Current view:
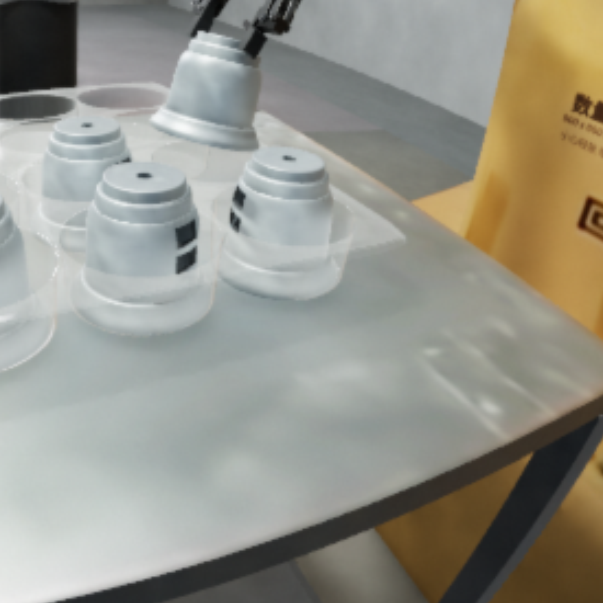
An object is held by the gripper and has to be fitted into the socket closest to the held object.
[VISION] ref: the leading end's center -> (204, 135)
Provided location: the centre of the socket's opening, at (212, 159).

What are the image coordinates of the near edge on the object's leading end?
(204, 145)

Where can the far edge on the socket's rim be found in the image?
(213, 140)

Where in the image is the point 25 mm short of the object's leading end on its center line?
(211, 106)

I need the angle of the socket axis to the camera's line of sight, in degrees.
70.2

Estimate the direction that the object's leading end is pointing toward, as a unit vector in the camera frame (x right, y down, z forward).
[-0.23, 0.90, 0.38]

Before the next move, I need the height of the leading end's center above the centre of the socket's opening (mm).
19.2

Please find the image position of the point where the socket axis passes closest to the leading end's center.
(214, 137)

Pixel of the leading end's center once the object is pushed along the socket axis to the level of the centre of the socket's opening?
(202, 157)

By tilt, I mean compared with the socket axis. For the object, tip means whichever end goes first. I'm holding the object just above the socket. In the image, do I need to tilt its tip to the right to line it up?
Yes

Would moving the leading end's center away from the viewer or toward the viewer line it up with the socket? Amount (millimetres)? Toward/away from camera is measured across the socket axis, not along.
Can't tell exactly from this view: somewhere between 15.0 mm toward and 7.0 mm away. A closer look or another angle would help.

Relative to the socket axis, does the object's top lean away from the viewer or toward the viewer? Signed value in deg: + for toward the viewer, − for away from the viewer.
-9.1

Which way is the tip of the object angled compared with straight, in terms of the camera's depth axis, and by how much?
Toward the camera, 9.1°

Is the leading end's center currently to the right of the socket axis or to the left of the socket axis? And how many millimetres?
8.4 mm left

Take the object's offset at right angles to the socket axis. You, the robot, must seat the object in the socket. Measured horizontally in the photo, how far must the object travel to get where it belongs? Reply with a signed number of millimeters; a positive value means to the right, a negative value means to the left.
+8.4 mm
